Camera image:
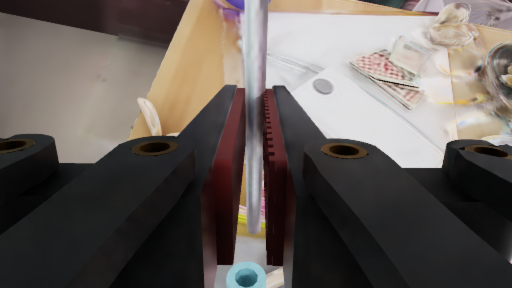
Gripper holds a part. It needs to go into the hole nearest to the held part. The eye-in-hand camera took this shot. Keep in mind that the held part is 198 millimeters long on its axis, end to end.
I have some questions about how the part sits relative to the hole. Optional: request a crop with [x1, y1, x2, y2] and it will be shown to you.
[160, 118, 330, 288]
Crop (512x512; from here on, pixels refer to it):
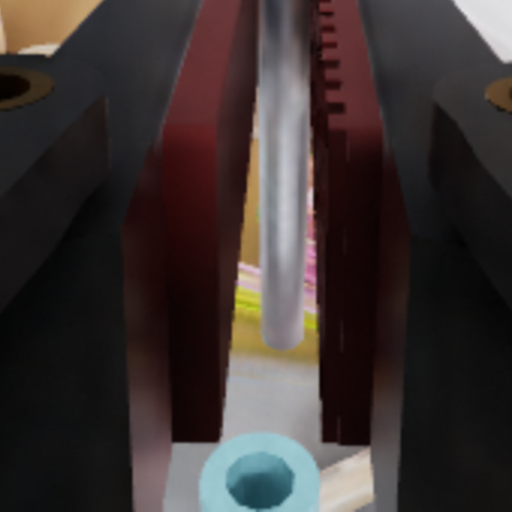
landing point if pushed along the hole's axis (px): (282, 443)
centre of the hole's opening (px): (260, 480)
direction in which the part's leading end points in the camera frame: [-0.01, 0.76, 0.64]
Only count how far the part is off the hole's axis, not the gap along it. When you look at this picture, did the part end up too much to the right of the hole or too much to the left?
right
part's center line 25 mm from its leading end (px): (283, 228)
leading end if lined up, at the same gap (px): (258, 368)
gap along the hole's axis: 26.7 mm
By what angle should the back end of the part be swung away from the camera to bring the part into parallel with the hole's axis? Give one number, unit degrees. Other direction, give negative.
8.4
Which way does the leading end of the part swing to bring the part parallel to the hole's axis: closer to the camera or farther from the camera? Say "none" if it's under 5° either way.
closer
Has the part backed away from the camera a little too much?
Yes
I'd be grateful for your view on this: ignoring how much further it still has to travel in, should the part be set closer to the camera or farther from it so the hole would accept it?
closer
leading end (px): (282, 333)
